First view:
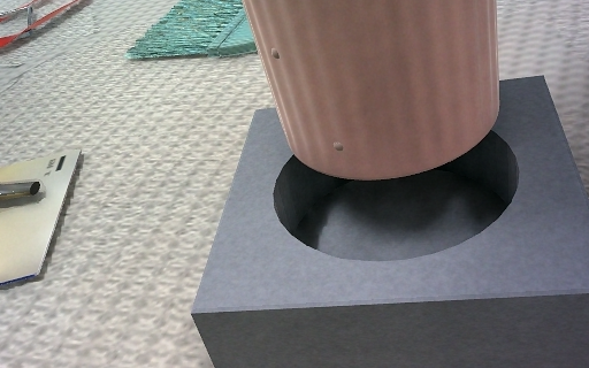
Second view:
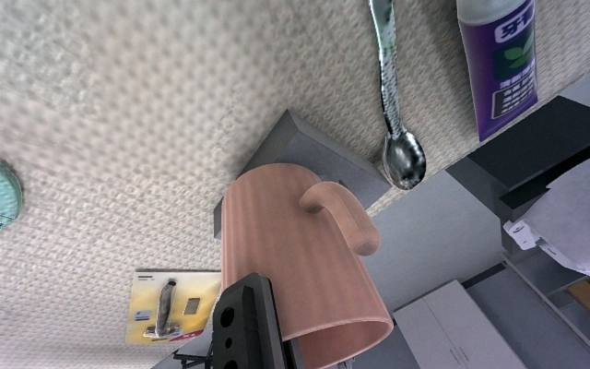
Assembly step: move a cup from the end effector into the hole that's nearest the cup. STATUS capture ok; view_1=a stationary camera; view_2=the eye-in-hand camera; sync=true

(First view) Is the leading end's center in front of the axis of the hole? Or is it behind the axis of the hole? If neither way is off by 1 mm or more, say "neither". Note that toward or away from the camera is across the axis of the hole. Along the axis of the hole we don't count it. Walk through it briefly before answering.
The first view: leading end at [390, 118], hole at [390, 175]
The second view: leading end at [274, 202], hole at [306, 212]
Let g be the gap along the axis, d the offset away from the first view's camera, and s the offset to the right in the first view
s ≈ 2.6 mm
In the first view it looks 20.2 mm out along the axis: 0.8 g + 0.6 d = 20.2
In the second view it looks -15.4 mm out along the axis: 0.78 g - 0.47 d - 0.41 s = -15.4
Solving: g = 1.1 mm, d = 32.3 mm
=> behind
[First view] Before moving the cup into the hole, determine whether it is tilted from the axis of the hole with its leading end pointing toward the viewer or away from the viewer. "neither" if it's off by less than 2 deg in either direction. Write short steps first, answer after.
If it were straight, the cup would be seen about 58° from end-on
It's seen about 59° from end-on
Its tail end leans 59 - 58 = 1° away from the viewer, so its leading end points toward the viewer
=> neither
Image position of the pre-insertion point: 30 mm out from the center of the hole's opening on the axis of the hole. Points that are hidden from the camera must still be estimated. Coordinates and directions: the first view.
[378, 94]
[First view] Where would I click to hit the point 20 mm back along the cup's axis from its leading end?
[381, 68]
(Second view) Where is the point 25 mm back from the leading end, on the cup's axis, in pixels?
[281, 229]
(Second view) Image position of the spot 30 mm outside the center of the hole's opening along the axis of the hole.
[318, 242]
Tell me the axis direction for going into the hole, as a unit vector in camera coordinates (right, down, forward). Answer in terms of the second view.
[-0.26, -0.65, 0.71]
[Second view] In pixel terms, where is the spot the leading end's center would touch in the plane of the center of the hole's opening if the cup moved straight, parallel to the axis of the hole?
[274, 201]
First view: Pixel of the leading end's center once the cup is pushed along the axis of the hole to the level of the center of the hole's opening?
[390, 121]
